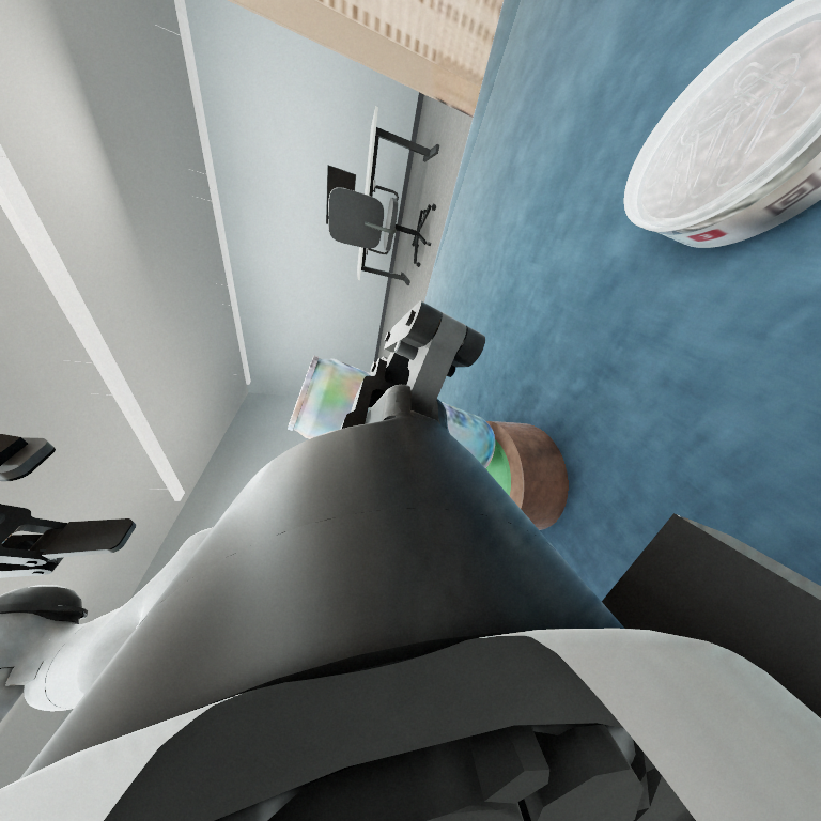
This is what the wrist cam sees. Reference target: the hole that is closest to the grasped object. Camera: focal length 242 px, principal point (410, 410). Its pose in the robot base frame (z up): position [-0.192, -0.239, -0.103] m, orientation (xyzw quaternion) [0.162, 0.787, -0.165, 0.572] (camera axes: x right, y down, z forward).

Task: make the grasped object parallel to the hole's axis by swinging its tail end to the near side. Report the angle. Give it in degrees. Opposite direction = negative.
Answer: -10
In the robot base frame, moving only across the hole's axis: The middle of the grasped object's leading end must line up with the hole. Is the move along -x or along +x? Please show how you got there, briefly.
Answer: Move toward the bottom of the picture ≈ 22.8 mm, along [0.27, 0.96, 0.00]
Move to the far side ≈ -1.4 mm, along [0.96, -0.27, 0.00]
x: 22.8 × 0.27 + -1.4 × 0.96 = 4.8 mm
Answer: +x
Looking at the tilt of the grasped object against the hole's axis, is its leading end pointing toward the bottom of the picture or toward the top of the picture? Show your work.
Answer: Leading end at (473, 447)
50 mm back along its center line: (427, 432)
If it were straight, that would be at (421, 446)
The difference has a component of 12.8 px toward the top of the picture
At about 1.22 px/mm, that's 12.8 / 1.22 = 10.5 mm
Its tail end leans asin(10.5 / 50) = 12° that way, so its leading end points toward the bottom of the picture
Answer: Down
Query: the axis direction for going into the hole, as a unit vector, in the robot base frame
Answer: [0.00, 0.00, -1.00]
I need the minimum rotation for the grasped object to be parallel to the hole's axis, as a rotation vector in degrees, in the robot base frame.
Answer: [-9, 13, 0]
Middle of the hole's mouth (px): (483, 474)
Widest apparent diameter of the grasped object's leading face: 58 px
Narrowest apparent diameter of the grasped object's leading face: 39 px
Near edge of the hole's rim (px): (507, 476)
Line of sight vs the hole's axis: 56°
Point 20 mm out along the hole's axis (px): (463, 474)
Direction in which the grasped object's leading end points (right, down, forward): [0.86, 0.31, 0.40]
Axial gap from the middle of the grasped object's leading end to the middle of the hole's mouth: 8.3 mm
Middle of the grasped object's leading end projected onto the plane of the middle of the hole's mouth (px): (481, 448)
